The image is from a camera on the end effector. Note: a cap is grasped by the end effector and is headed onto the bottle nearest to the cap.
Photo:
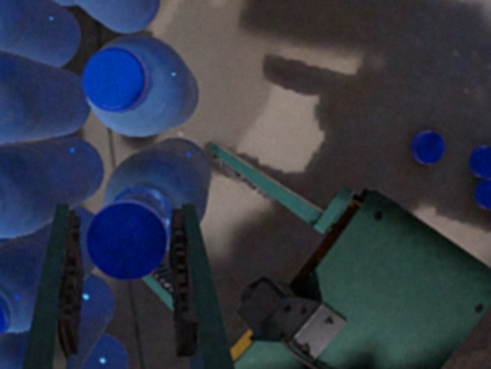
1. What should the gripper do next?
Swing the cap's rear end 11 degrees left and 9 degrees down in the image, pivoting on its leading end. Move the cap 2 mm left and 3 mm down in the image. Then slide it straight on.
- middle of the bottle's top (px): (135, 226)
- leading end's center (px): (126, 237)
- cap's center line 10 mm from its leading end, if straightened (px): (121, 245)
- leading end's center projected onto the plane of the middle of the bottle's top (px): (140, 220)
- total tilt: 14 degrees
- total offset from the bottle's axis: 4 mm
